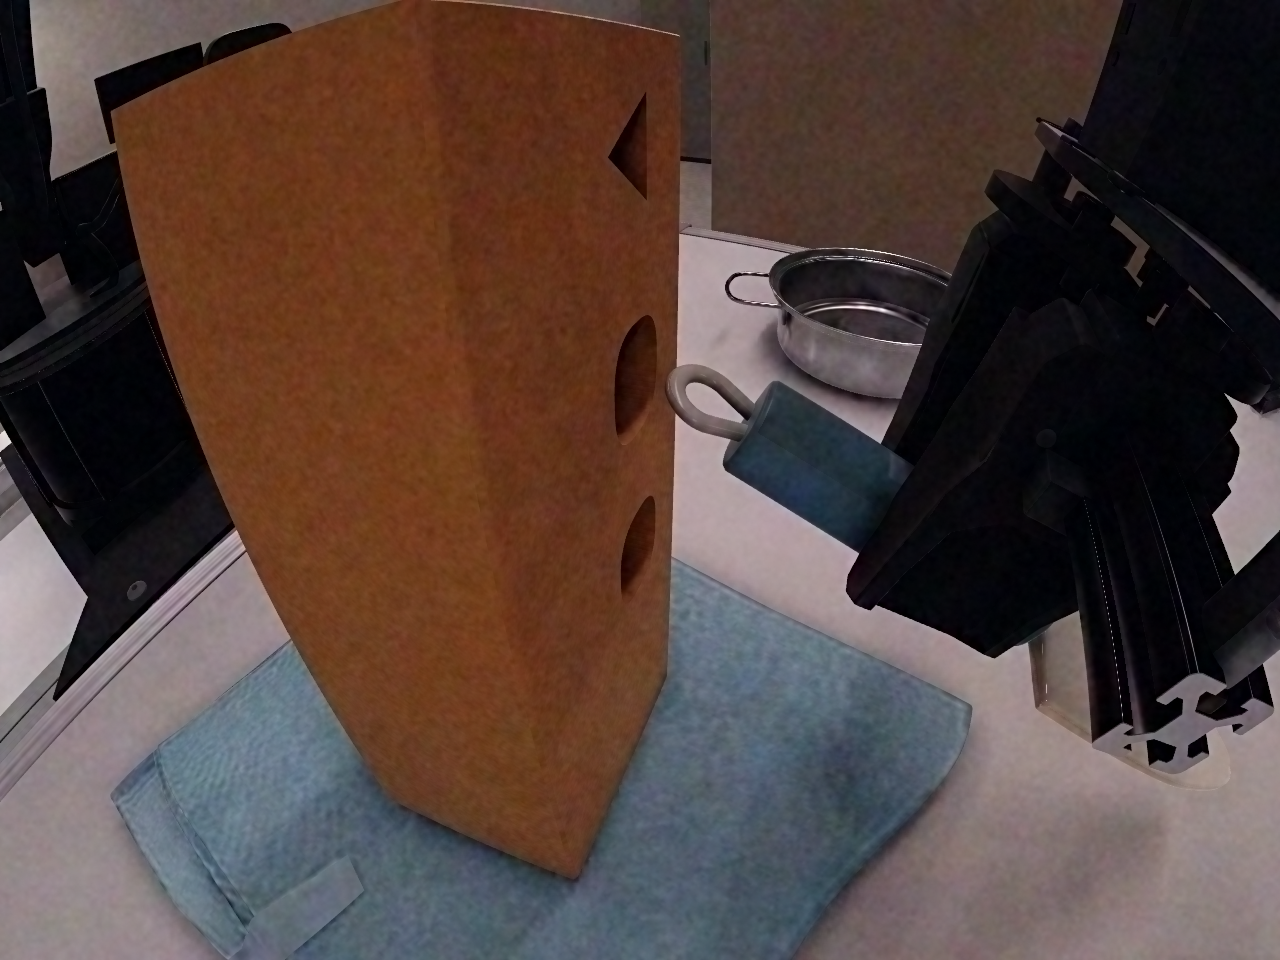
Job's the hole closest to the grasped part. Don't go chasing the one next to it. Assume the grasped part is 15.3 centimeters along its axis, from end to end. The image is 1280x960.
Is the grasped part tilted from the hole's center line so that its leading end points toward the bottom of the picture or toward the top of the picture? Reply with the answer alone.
Up
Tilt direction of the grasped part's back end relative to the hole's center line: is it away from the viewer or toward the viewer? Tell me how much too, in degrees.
Away, 15.2 degrees
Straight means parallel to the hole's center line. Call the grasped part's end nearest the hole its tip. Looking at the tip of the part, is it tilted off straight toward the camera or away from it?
Toward
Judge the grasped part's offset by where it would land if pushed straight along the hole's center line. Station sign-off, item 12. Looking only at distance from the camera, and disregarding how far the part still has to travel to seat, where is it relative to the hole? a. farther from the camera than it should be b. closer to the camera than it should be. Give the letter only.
a
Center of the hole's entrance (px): (637, 379)
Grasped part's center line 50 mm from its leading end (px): (946, 552)
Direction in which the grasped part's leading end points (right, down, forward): [-0.86, -0.51, -0.04]
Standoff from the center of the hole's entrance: 2 mm
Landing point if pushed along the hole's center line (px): (652, 372)
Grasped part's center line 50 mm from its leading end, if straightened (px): (1026, 443)
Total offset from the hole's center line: 6 mm
